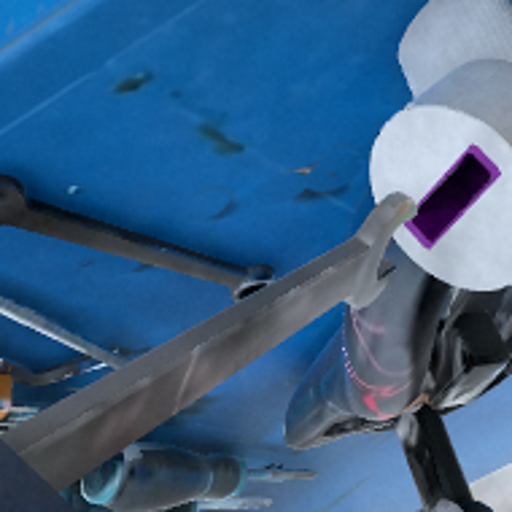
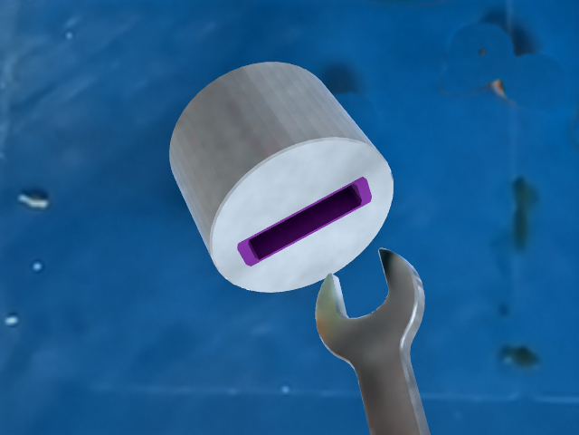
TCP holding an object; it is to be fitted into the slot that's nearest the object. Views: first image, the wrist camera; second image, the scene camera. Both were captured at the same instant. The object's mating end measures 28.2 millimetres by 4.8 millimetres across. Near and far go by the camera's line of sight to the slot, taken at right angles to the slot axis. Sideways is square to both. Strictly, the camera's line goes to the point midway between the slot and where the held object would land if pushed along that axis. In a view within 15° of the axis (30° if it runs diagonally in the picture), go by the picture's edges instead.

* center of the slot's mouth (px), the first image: (449, 198)
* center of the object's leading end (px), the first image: (399, 236)
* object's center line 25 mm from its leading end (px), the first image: (355, 264)
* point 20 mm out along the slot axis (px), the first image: (414, 236)
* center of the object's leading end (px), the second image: (357, 262)
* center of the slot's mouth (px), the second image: (305, 222)
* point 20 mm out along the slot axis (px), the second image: (338, 274)
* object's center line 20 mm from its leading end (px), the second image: (375, 335)
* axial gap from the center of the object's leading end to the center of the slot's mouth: 18 mm
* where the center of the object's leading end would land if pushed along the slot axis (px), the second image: (327, 217)
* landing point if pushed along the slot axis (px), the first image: (431, 203)
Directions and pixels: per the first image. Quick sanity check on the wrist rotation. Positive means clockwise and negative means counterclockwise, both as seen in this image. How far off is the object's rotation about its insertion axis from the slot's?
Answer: -21°
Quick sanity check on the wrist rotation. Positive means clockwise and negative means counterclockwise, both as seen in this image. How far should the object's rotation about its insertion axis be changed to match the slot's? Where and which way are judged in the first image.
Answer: 21°
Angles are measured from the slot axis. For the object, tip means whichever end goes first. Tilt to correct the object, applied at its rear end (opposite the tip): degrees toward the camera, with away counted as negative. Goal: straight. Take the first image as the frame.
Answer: -16°
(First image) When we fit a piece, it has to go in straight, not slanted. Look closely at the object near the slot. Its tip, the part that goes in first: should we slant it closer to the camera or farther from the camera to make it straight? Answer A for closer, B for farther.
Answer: A
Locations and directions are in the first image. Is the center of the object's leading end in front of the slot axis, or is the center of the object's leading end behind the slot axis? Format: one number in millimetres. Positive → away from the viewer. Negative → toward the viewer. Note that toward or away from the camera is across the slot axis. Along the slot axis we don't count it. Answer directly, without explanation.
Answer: 6
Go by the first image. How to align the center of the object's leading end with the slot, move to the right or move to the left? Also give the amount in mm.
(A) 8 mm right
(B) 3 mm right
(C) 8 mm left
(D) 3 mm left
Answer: B
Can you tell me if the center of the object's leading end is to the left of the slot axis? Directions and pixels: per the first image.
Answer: yes
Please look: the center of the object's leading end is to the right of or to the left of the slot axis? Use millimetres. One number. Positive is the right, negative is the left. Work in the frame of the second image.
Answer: 5
